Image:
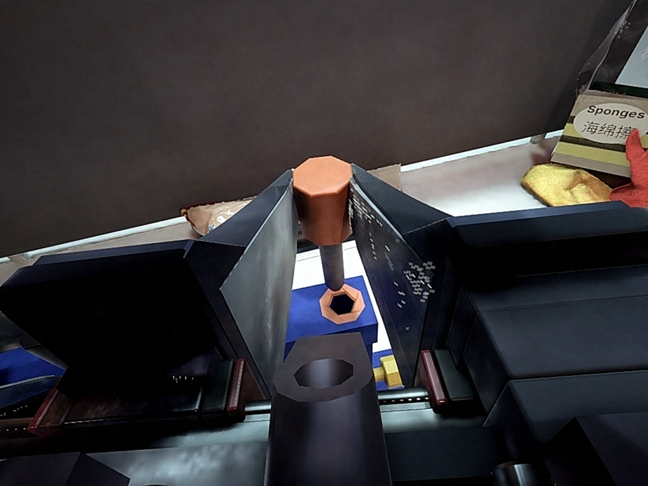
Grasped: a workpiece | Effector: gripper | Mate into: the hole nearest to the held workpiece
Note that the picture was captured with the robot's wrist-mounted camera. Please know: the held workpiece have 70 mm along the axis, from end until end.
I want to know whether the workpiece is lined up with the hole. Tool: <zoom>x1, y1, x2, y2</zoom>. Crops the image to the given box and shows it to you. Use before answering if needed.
<zoom>290, 230, 400, 340</zoom>
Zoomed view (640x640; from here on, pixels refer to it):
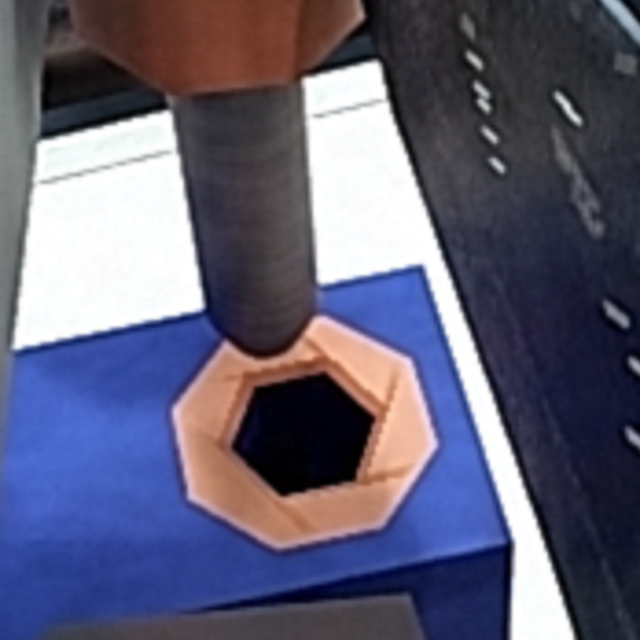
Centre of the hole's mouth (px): (302, 427)
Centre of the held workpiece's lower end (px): (264, 327)
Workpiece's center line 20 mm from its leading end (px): (248, 192)
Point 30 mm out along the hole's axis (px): (275, 220)
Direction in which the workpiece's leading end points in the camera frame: [0.09, 0.63, 0.77]
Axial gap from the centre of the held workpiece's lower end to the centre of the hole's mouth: 9 mm
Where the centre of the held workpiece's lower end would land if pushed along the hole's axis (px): (273, 387)
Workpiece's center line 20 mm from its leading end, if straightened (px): (243, 182)

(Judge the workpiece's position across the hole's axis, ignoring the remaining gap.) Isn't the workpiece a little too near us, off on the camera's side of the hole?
No

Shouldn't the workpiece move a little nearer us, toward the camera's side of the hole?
Yes

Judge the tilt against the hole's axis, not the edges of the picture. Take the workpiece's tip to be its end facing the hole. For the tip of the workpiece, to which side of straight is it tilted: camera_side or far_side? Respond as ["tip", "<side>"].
["tip", "far_side"]

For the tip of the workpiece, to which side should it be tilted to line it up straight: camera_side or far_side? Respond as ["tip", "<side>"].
["tip", "camera_side"]

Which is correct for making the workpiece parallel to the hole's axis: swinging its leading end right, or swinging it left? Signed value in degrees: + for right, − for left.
1
